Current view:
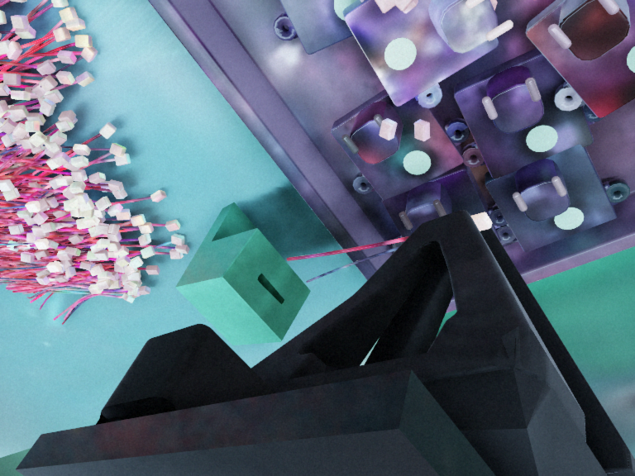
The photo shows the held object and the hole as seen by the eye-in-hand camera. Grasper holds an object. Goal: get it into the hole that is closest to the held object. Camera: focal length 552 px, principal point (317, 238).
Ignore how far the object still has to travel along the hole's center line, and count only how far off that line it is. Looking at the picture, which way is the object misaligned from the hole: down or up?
Up

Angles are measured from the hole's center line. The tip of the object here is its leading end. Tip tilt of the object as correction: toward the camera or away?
As correction, the tip should be tilted 2.9° away from the camera.

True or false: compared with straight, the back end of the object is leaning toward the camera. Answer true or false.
false

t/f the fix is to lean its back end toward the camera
true

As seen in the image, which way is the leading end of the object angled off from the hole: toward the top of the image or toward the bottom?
bottom

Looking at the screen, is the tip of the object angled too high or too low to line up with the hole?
Too low
